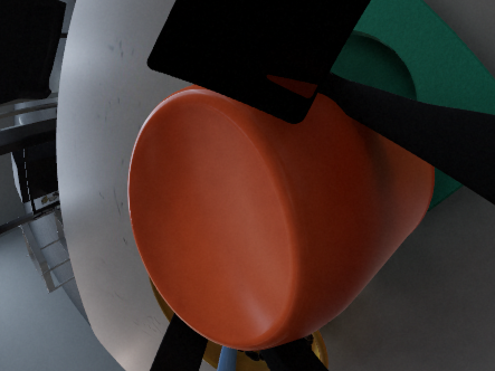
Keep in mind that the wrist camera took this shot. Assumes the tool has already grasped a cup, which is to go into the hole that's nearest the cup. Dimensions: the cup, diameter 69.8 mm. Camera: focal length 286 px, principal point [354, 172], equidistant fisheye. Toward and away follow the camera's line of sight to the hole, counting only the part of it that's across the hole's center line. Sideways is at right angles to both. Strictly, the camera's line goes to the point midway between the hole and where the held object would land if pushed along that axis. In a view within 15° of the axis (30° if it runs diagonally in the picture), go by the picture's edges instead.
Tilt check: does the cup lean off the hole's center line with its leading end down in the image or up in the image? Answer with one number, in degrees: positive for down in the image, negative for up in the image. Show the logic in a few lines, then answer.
Leading end at [353, 175]
50 mm back along its center line: [293, 195]
If it were straight, that would be at [307, 223]
The difference has a component of 30.6 px up in the image
At about 3.61 px/mm, that's 30.6 / 3.61 = 8.5 mm
Its tail end leans asin(8.5 / 50) = 10° that way, so its leading end points down in the image
Final answer: 10

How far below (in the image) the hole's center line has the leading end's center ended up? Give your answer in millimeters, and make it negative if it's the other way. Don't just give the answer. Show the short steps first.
Leading end at [353, 175], hole at [337, 106]
Gap along the axis ≈ 8.0 mm
Pushed straight in, it lands at [357, 171]
Its miss has a component of 67.0 px down in the image
Scale that way ≈ 2.21 px/mm
Offset = 67.0 / 2.21 = 30.3 mm
Final answer: 30.3

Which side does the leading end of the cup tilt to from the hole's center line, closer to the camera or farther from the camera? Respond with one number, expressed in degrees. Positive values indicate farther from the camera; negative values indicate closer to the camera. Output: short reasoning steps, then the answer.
Leading end at [353, 175]
50 mm back along its center line: [293, 195]
If it were straight, that would be at [307, 223]
The difference has a component of 0.8 px farther from the camera
At about 3.05 px/mm, that's 0.8 / 3.05 = 0.3 mm
Its tail end leans asin(0.3 / 50) = 0° that way
Final answer: 0

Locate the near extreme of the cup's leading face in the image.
[426, 140]

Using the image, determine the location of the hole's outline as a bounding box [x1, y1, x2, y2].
[269, 29, 417, 181]

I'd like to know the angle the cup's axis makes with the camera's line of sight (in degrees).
20°

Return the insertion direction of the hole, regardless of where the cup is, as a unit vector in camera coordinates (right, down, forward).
[0.25, -0.25, 0.94]

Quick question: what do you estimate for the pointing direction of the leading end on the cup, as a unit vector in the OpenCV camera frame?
[0.33, -0.10, 0.94]

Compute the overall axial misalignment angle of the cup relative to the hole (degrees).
10°
